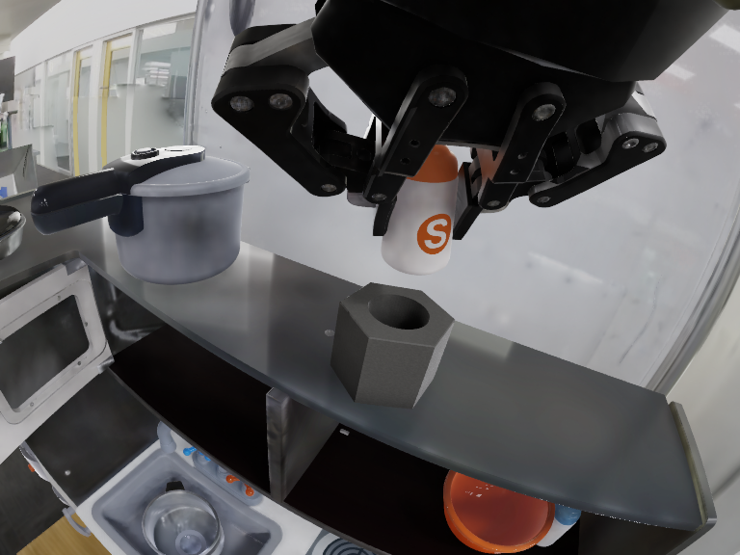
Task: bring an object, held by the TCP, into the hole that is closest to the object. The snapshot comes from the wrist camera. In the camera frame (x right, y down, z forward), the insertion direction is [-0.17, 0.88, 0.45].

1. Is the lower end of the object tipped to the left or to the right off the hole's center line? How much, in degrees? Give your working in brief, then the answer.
Lower end at (414, 257)
30 mm back along its center line: (421, 203)
If it were straight, that would be at (428, 200)
The difference has a component of 6.6 px to the left
At about 2.15 px/mm, that's 6.6 / 2.15 = 3.1 mm
Its back end leans asin(3.1 / 30) = 6° that way, so its lower end points to the right
Final answer: Right, 6 degrees

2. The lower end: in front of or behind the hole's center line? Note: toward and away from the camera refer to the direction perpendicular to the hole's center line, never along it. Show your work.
Lower end at (414, 257), hole at (399, 310)
Gap along the axis ≈ 37.4 mm
Pushed straight in, it lands at (399, 318)
Its miss has a component of 7.8 px toward the viewer
Scale that way ≈ 0.93 px/mm
Offset = 7.8 / 0.93 = 8.4 mm
Final answer: In front

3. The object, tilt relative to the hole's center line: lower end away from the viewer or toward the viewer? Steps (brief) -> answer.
If it were straight, the object would be seen about 68° from end-on
It's seen about 57° from end-on
Its back end leans 68 - 57 = 11° toward the viewer, so its lower end points away from the viewer
Final answer: Away

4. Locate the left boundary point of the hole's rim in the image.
(368, 302)

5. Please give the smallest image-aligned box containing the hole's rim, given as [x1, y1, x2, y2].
[367, 294, 429, 329]

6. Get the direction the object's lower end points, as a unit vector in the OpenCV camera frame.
[-0.03, 0.79, 0.61]

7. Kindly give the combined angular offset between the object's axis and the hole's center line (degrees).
13 degrees
